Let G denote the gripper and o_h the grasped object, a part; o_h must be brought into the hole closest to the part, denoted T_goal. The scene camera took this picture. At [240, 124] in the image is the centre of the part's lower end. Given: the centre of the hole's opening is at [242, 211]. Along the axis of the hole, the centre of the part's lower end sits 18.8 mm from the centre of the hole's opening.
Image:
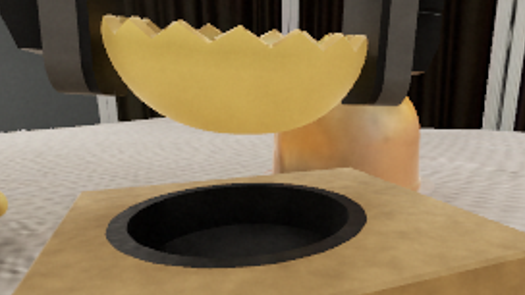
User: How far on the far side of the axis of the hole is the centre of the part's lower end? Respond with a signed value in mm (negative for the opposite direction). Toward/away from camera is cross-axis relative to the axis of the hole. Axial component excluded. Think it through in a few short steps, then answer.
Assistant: Leading end at [240, 124], hole at [242, 211]
Gap along the axis ≈ 18.8 mm
Pushed straight in, it lands at [244, 210]
Its miss has a component of 0.9 px further from the camera
Scale that way ≈ 1.42 px/mm
Offset = 0.9 / 1.42 = 0.6 mm
Final answer: 0.6

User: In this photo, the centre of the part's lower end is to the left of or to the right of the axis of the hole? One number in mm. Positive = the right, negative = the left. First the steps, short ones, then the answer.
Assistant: Leading end at [240, 124], hole at [242, 211]
Gap along the axis ≈ 18.8 mm
Pushed straight in, it lands at [244, 210]
Its miss has a component of 2.1 px to the right
Scale that way ≈ 4.65 px/mm
Offset = 2.1 / 4.65 = 0.5 mm
Final answer: 0.5

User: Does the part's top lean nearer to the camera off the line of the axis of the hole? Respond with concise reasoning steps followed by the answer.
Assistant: If it were straight, the part would be seen about 85° from end-on
It's seen about 76° from end-on
Its top leans 85 - 76 = 9° nearer to the camera, so its leading end points further from the camera
Final answer: Yes

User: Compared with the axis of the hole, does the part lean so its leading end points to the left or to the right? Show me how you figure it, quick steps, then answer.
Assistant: Leading end at [240, 124]
10 mm back along its center line: [241, 73]
If it were straight, that would be at [238, 73]
The difference has a component of 2.9 px to the right
At about 5.12 px/mm, that's 2.9 / 5.12 = 0.6 mm
Its top leans asin(0.6 / 10) = 3° that way, so its leading end points to the left
Final answer: Left

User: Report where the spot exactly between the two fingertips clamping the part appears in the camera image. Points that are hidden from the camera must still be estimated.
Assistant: [241, 72]

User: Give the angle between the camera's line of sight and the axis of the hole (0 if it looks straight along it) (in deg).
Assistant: 72°

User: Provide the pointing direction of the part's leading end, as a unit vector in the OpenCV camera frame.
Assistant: [-0.07, 0.92, 0.38]
